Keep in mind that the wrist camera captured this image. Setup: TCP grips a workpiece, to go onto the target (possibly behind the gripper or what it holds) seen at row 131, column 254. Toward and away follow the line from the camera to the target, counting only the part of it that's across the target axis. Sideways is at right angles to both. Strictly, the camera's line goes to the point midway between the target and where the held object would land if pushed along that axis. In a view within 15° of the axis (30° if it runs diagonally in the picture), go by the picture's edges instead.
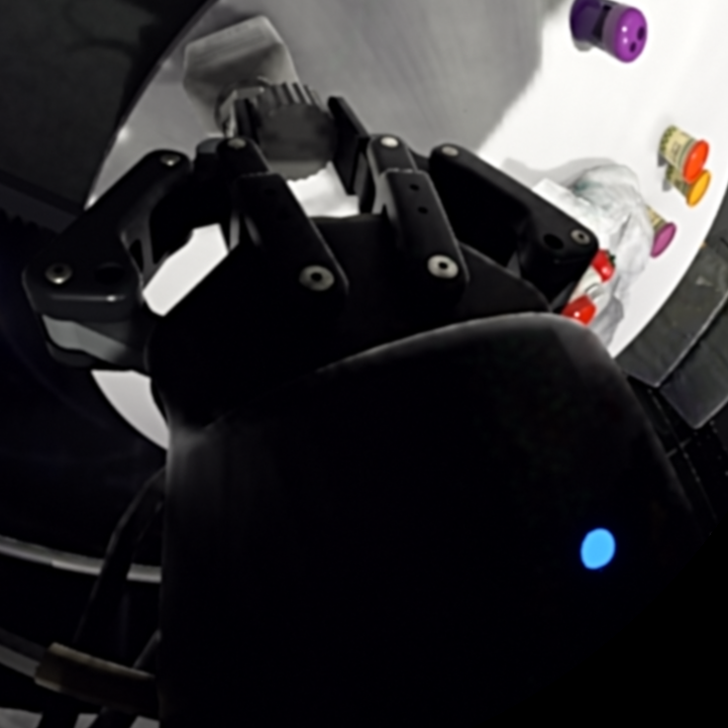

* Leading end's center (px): (286, 121)
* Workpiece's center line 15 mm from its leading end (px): (293, 139)
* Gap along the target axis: 8.9 mm
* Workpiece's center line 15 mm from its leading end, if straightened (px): (293, 139)
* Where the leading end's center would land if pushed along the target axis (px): (282, 111)
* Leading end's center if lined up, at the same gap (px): (257, 141)
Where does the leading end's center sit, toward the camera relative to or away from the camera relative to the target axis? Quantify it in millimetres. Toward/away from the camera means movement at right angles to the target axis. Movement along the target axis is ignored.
Toward, 4.4 mm
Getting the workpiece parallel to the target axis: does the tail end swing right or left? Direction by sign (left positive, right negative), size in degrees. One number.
0
